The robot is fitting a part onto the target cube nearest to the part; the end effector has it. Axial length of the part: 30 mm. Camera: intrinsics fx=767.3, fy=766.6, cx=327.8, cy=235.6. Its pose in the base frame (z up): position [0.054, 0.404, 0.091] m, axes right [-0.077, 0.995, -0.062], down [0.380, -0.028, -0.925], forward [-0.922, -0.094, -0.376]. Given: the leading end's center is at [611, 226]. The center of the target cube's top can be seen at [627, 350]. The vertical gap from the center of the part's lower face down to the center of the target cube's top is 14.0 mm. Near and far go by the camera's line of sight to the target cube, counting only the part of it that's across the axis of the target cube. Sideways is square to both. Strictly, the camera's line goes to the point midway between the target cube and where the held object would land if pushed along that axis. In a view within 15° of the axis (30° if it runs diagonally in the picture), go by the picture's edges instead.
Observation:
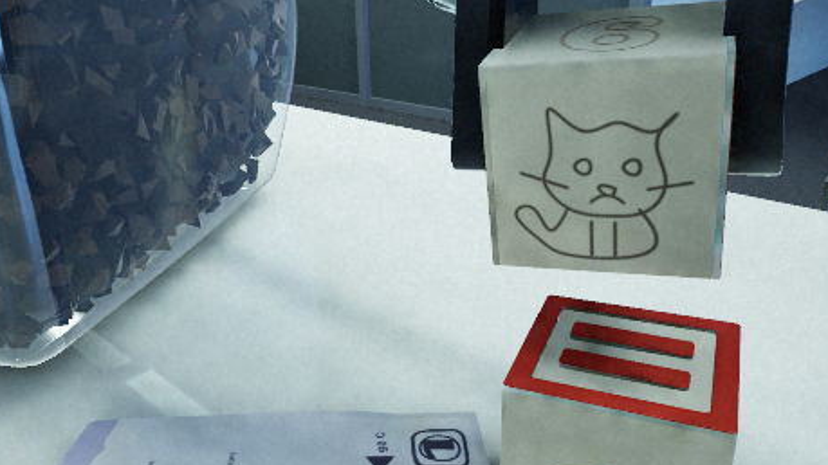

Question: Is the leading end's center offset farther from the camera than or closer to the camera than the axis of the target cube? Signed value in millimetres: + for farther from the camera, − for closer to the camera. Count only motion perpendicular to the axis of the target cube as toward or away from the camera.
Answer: 13.1

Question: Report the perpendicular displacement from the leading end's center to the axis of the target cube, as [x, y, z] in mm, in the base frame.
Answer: [13.6, -0.3, 0.0]

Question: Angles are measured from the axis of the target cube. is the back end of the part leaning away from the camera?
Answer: no

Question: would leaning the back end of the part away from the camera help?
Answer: yes

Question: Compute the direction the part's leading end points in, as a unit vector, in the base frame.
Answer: [-0.07, 0.09, -0.99]

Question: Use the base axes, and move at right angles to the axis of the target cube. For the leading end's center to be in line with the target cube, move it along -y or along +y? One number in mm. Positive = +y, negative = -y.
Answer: -0.3

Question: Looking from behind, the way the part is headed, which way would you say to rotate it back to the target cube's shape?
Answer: Clockwise.

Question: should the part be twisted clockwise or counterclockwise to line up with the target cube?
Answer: clockwise

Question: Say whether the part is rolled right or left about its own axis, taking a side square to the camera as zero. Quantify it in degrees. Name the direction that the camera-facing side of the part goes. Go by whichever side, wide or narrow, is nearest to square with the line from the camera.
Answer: 6 degrees left
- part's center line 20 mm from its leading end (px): [611, 101]
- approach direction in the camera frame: [0.06, 0.92, 0.38]
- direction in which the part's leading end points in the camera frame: [0.16, 0.89, 0.43]
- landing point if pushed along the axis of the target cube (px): [605, 307]
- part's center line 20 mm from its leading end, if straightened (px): [622, 97]
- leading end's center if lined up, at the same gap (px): [636, 262]
